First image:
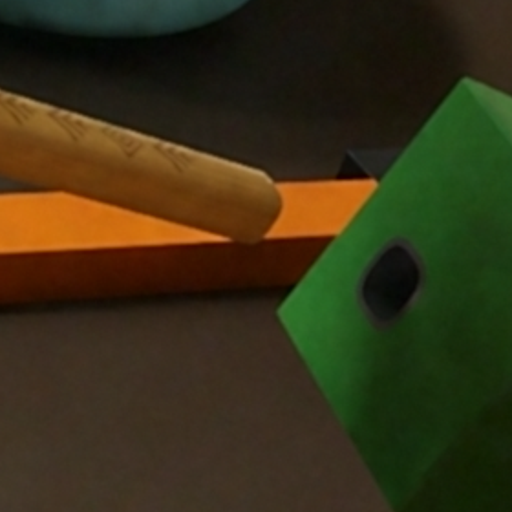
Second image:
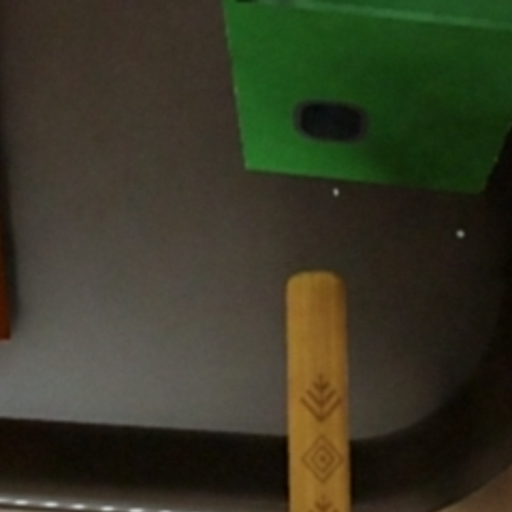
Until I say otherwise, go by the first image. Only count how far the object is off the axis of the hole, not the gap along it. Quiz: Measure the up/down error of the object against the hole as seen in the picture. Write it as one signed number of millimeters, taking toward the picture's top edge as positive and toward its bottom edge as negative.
+2.5 mm
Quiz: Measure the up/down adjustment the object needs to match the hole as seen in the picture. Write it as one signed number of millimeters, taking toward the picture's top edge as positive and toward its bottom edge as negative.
-2.5 mm
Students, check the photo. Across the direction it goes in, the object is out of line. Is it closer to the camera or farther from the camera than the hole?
Closer
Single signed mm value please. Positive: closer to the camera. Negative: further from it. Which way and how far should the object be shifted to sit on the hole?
-1.5
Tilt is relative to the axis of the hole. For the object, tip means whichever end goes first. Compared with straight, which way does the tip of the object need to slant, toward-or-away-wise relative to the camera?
Toward the camera
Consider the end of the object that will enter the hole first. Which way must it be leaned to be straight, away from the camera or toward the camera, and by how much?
Toward the camera, 6°
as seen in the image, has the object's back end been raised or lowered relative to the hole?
it's been lowered.
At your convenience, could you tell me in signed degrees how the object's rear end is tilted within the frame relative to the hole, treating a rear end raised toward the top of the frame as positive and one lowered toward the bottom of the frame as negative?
-3°
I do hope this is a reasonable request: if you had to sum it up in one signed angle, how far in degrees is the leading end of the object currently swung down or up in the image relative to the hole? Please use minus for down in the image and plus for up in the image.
+3°
